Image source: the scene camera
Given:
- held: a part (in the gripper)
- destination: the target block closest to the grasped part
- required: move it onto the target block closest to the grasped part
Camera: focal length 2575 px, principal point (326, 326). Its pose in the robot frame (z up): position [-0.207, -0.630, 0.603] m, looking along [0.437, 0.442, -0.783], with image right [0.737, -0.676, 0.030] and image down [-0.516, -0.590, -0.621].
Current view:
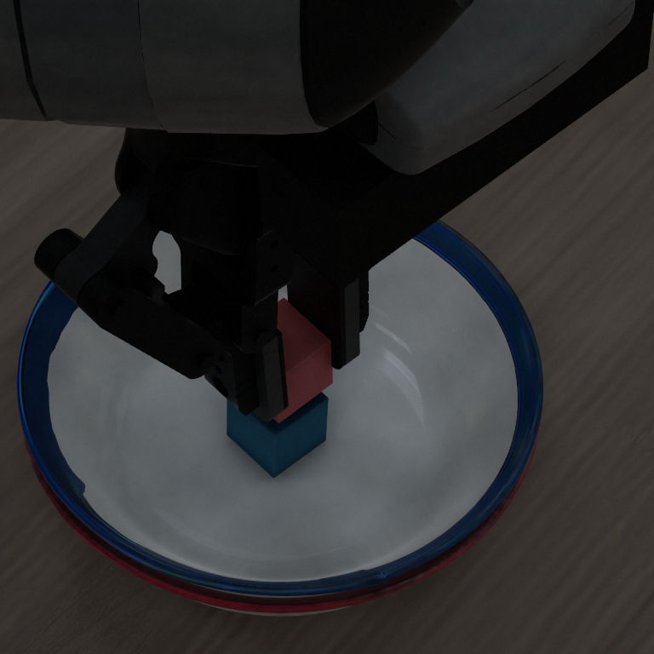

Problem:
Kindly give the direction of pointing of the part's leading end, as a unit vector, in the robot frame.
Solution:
[0.05, -0.01, -1.00]

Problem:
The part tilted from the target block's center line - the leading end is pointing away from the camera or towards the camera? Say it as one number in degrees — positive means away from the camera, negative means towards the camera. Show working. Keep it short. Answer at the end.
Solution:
Leading end at (282, 382)
10 mm back along its center line: (281, 360)
If it were straight, that would be at (283, 360)
The difference has a component of 0.8 px towards the camera
At about 2.9 px/mm, that's 0.8 / 2.9 = 0.3 mm
Its top leans asin(0.3 / 10) = 2° that way, so its leading end points away from the camera
Final answer: 2

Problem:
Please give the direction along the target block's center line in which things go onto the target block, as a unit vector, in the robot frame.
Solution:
[0.00, 0.00, -1.00]

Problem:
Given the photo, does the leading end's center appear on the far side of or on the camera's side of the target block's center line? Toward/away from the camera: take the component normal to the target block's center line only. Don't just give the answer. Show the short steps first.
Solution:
Leading end at (282, 382), target block at (277, 394)
Gap along the axis ≈ 3.0 mm
Pushed straight on, it lands at (282, 388)
Its miss has a component of 6.1 px away from the camera
Scale that way ≈ 2.89 px/mm
Offset = 6.1 / 2.89 = 2.1 mm
Final answer: far side

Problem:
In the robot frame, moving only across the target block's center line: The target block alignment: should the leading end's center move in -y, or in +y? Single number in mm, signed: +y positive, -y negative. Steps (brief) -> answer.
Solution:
Move right ≈ -1.2 mm, along [0.73, -0.68, 0.00]
Move away from the camera ≈ -2.1 mm, along [0.68, 0.73, 0.00]
y: -1.2 × -0.68 + -2.1 × 0.73 = -0.7 mm
Final answer: -0.7

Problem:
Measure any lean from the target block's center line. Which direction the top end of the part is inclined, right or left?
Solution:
It is inclined to the left.

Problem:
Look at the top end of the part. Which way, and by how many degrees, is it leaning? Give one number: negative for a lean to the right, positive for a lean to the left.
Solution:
+3°

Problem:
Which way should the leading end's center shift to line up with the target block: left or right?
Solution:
left

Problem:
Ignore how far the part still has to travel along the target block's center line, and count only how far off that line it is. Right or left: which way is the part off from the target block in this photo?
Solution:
It's off to the right.
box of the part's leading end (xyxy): [231, 340, 333, 424]
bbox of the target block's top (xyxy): [225, 353, 329, 436]
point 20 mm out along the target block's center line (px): (278, 350)
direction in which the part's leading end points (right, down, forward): [0.02, 0.60, 0.80]
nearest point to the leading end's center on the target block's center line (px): (277, 388)
